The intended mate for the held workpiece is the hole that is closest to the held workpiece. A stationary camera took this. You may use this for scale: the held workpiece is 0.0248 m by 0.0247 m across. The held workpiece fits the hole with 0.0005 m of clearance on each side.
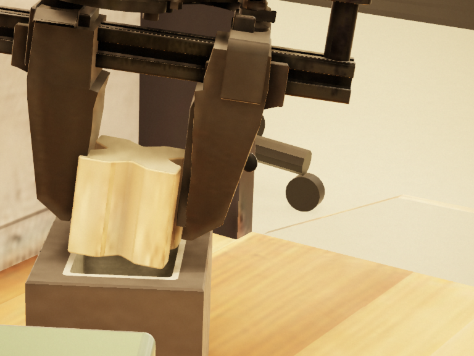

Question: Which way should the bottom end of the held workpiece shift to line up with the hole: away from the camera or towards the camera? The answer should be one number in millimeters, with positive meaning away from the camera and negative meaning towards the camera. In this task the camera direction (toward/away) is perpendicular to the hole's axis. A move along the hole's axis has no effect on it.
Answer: 0.4
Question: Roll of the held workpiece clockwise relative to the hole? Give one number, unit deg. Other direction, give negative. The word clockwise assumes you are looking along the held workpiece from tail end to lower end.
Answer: 6
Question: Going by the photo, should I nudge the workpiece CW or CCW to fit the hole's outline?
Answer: Nudge it 6° CCW.
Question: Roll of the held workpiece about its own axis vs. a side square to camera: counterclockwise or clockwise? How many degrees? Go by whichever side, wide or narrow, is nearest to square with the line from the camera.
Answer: 10° clockwise
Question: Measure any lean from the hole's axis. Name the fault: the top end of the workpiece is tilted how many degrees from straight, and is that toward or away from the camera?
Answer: 2 degrees away from the camera
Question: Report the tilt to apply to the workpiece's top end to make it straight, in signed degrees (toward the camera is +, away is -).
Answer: +2°
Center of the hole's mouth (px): [126, 256]
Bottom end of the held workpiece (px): [125, 246]
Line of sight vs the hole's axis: 68°
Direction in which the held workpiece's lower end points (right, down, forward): [-0.14, 0.95, 0.27]
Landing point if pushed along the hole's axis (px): [125, 256]
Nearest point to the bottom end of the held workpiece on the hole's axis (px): [126, 246]
